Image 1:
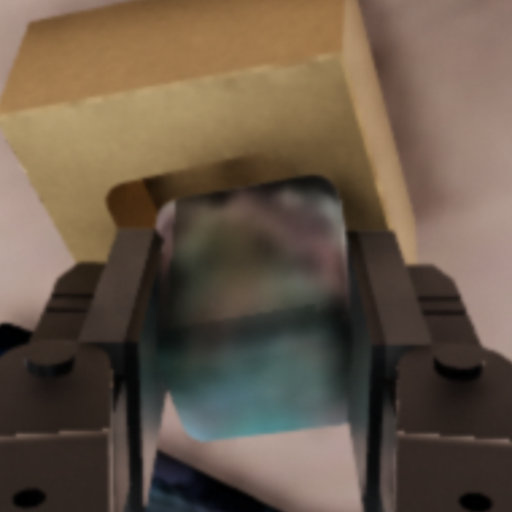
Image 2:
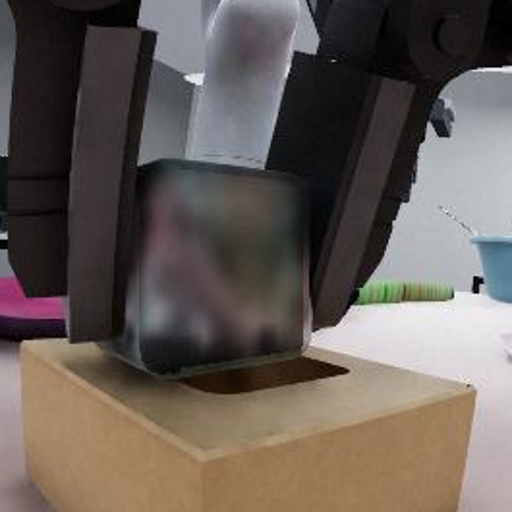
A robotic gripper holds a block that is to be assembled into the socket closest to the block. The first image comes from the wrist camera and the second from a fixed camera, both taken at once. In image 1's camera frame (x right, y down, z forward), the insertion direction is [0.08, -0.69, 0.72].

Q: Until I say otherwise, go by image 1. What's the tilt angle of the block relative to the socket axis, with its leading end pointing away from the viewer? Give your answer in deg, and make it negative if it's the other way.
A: -1
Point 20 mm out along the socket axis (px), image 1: [203, 346]

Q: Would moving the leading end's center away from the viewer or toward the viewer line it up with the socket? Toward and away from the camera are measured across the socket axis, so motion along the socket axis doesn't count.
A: Away

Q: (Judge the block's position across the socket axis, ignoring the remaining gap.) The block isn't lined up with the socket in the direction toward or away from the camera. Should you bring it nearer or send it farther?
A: Farther

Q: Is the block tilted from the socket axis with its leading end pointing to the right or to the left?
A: Left

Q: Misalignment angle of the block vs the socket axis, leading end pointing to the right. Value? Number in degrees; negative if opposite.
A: -4
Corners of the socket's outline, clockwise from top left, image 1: [92, 180], [284, 148], [334, 293], [161, 316]
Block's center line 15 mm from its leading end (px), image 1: [258, 322]
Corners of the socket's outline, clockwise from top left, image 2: [104, 347], [242, 339], [368, 373], [214, 397]

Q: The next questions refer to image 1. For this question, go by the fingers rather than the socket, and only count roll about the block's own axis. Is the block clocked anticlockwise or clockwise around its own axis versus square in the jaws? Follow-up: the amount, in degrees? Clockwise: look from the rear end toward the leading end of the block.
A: 11° anticlockwise
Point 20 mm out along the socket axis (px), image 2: [242, 225]

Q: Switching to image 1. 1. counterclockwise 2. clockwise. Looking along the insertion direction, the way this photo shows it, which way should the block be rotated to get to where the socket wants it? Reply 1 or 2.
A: 1

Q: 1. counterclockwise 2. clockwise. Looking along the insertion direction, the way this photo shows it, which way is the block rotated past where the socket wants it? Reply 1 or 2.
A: 2
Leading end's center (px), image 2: [196, 355]
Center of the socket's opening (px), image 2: [231, 361]
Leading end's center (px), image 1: [258, 240]
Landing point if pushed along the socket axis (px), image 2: [196, 364]
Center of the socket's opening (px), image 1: [218, 239]
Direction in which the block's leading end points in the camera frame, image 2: [-0.03, 0.99, 0.14]
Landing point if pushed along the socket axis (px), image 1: [259, 234]
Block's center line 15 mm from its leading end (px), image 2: [196, 247]
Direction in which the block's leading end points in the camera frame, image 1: [0.01, -0.71, 0.71]

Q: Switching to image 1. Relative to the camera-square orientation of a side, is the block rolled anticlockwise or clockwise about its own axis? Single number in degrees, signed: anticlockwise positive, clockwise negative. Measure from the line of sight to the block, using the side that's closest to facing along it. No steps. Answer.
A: 11

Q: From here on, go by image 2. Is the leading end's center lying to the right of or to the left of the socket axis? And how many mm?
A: 5 mm left

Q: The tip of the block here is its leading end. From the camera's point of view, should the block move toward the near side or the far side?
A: Toward the far side.
